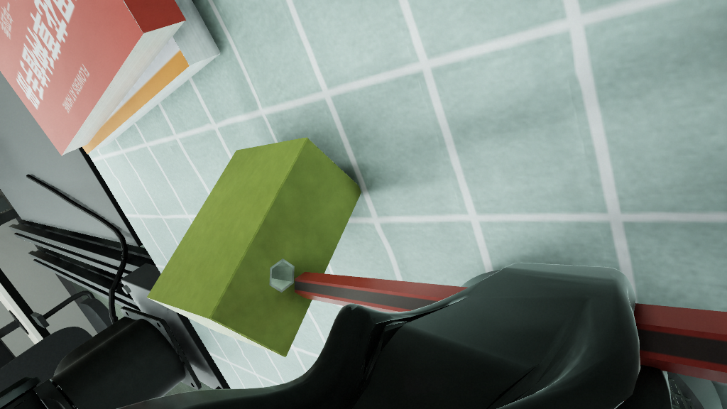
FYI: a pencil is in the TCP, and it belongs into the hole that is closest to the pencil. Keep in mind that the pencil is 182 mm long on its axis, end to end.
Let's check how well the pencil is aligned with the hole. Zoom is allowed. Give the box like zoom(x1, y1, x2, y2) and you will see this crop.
zoom(220, 200, 390, 370)
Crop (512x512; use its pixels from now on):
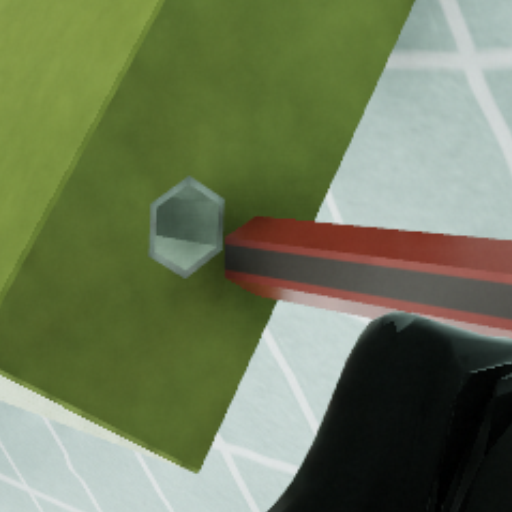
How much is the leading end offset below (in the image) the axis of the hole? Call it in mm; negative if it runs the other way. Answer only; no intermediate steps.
1.6
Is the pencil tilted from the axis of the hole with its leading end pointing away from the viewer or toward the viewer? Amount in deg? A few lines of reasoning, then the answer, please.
Leading end at (255, 255)
30 mm back along its center line: (412, 278)
If it were straight, that would be at (469, 293)
The difference has a component of 52.4 px toward the viewer
At about 8.15 px/mm, that's 52.4 / 8.15 = 6.4 mm
Its rear end leans asin(6.4 / 30) = 12° that way, so its leading end points away from the viewer
Answer: 12° away
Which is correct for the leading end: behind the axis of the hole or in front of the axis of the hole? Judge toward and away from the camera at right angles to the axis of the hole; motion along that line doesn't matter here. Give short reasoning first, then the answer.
Leading end at (255, 255), hole at (187, 227)
Gap along the axis ≈ 3.5 mm
Pushed straight in, it lands at (235, 251)
Its miss has a component of 51.7 px away from the viewer
Scale that way ≈ 7.92 px/mm
Offset = 51.7 / 7.92 = 6.5 mm
Answer: behind
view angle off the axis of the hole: 36°
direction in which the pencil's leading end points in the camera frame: [-0.54, 0.08, 0.84]
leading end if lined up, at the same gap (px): (207, 230)
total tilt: 12°
